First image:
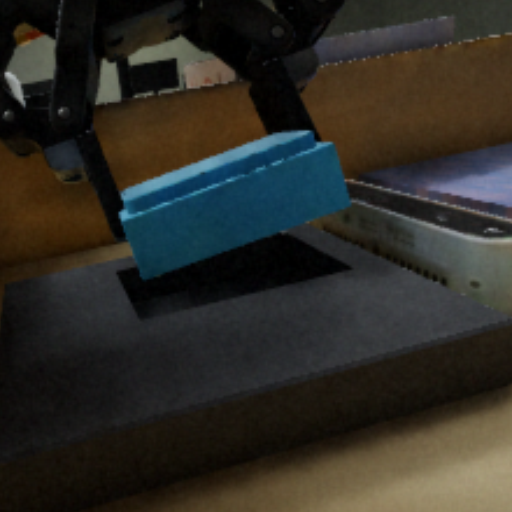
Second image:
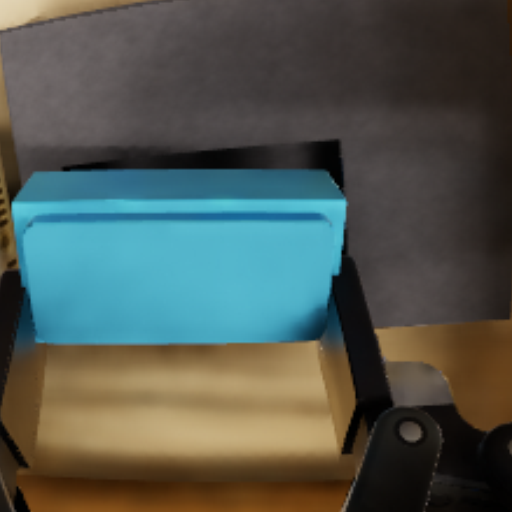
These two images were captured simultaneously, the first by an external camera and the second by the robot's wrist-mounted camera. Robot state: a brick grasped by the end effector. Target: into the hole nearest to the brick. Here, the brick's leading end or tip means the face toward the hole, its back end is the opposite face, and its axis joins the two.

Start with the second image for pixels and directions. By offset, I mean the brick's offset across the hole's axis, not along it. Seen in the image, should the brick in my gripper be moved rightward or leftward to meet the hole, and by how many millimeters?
Rightward, 3 mm
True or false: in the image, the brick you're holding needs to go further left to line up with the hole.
False
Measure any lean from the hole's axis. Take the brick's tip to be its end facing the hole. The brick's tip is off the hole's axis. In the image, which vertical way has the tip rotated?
Up
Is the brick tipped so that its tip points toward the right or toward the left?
Its tip points toward the left.
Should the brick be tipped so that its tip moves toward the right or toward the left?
Its tip should move toward the right.
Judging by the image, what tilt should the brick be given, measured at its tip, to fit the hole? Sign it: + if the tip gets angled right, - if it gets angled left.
11°
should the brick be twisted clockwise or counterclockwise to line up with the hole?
counterclockwise
